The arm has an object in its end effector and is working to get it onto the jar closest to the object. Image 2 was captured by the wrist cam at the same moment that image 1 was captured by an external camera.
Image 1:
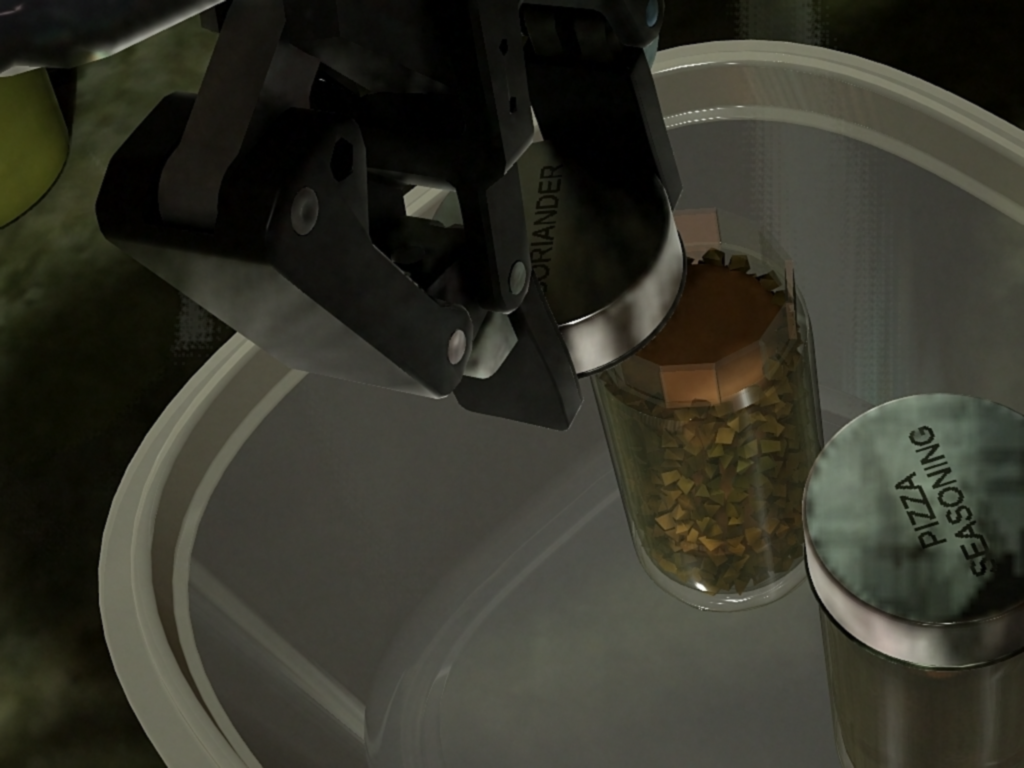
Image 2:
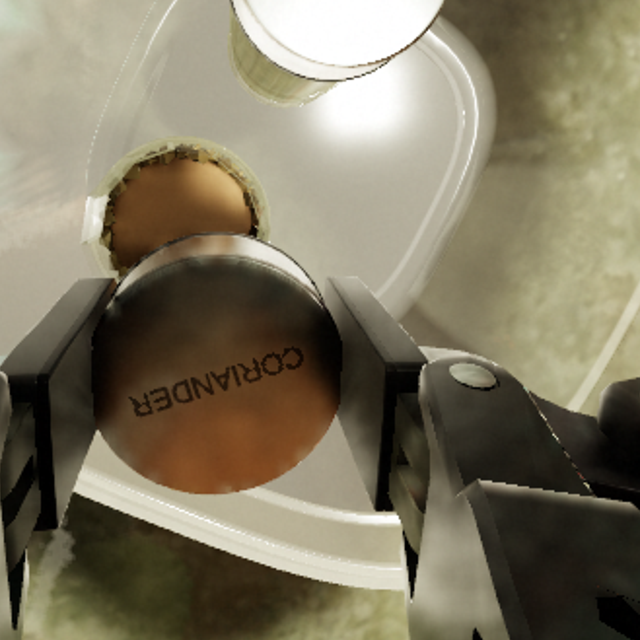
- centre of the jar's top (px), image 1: (688, 286)
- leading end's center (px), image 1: (562, 282)
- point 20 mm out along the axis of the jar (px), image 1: (675, 213)
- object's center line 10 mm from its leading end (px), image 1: (550, 246)
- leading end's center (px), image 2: (217, 342)
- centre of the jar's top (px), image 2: (176, 236)
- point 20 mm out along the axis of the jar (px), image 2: (164, 257)
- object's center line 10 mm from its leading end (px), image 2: (217, 367)
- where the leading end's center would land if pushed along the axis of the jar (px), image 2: (217, 333)
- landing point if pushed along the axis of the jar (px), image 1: (566, 299)

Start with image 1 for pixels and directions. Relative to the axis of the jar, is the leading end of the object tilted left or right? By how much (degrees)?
3 deg right

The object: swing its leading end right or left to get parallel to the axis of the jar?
left

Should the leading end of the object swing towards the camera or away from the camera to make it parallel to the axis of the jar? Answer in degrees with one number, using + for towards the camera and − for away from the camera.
-1

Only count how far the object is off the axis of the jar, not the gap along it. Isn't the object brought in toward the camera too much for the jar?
No

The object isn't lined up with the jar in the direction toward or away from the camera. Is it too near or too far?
Too far
